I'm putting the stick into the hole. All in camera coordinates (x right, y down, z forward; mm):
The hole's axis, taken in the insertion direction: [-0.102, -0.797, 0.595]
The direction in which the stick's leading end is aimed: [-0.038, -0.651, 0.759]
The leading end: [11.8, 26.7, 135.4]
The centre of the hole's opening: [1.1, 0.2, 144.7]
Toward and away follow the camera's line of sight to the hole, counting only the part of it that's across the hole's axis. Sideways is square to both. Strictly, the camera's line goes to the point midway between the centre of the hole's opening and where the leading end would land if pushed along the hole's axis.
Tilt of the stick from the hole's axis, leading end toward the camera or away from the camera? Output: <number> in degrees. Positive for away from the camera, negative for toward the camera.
13
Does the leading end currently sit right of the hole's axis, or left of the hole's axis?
Right
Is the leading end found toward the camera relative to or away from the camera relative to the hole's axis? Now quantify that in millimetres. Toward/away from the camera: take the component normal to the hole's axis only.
Away, 9.3 mm
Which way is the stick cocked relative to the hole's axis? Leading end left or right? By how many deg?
Right, 2°
